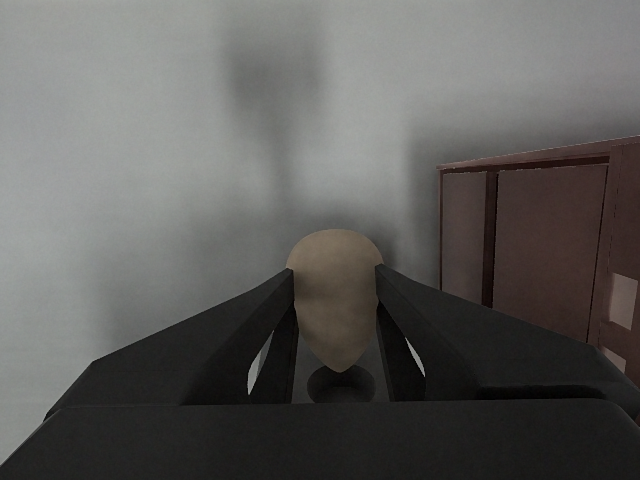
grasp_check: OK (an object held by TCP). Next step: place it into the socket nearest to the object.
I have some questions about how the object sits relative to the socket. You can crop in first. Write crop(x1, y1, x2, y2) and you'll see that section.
crop(200, 160, 520, 480)
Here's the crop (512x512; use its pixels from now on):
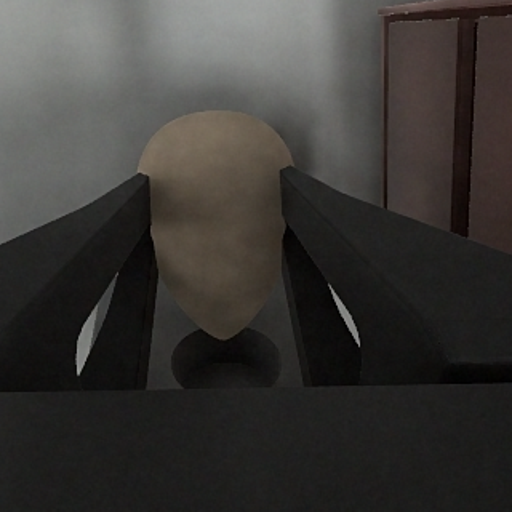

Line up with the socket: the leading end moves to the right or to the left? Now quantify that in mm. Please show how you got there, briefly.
Leading end at [223, 339], socket at [225, 358]
Gap along the axis ≈ 1.1 mm
Pushed straight in, it lands at [223, 343]
Its miss has a component of 1.2 px to the left
Scale that way ≈ 4.11 px/mm
Offset = 1.2 / 4.11 = 0.3 mm
=> Right, 0.3 mm

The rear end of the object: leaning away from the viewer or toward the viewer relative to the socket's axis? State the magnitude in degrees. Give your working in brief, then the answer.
If it were straight, the object would be seen about 53° from end-on
It's seen about 64° from end-on
Its rear end leans 64 - 53 = 11° away from the viewer, so its leading end points toward the viewer
=> Away, 11°

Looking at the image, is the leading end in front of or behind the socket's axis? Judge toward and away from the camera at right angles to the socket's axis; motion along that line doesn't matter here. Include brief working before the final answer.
Leading end at [223, 339], socket at [225, 358]
Gap along the axis ≈ 1.1 mm
Pushed straight in, it lands at [223, 343]
Its miss has a component of 15.5 px away from the viewer
Scale that way ≈ 2.79 px/mm
Offset = 15.5 / 2.79 = 5.6 mm
=> Behind
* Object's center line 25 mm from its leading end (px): [218, 239]
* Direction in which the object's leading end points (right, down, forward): [0.05, 1.00, 0.02]
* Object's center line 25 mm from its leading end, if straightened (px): [219, 246]
